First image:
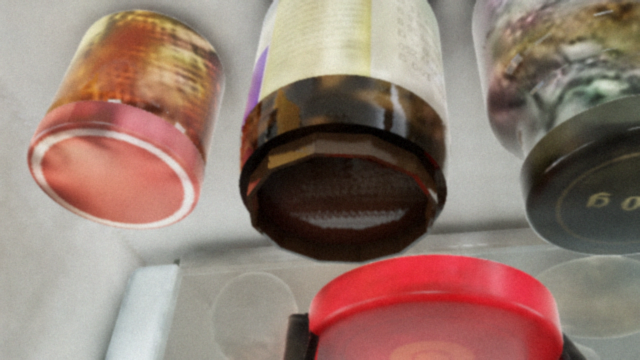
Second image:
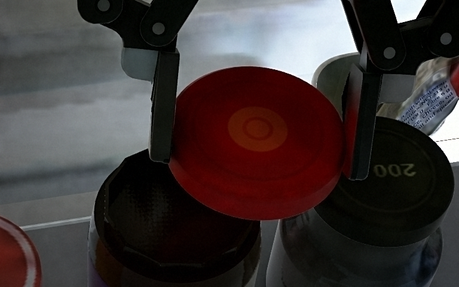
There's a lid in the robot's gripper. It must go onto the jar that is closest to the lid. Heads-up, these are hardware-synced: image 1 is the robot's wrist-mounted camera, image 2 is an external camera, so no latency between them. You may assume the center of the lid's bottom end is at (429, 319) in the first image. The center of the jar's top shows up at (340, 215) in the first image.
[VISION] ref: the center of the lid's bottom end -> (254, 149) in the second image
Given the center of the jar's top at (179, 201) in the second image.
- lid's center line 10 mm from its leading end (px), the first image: (431, 355)
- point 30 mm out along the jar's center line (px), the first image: (337, 306)
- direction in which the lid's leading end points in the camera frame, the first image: [0.06, -0.77, 0.64]
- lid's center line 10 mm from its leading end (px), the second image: (257, 130)
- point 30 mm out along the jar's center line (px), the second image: (184, 150)
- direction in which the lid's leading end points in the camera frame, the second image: [-0.10, 0.65, 0.75]
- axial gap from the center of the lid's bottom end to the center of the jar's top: 32.4 mm
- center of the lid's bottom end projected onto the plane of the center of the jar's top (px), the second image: (243, 203)
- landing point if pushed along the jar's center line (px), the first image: (422, 219)

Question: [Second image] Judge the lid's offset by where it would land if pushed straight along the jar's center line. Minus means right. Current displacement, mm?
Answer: -24.3 mm

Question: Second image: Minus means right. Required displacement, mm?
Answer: 24.3 mm

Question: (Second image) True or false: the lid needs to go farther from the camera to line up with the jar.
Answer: False

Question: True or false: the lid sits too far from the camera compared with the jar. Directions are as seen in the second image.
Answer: True

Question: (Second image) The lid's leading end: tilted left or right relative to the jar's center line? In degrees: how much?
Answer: 0°

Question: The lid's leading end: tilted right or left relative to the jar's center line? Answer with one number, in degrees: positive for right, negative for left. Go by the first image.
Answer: 0
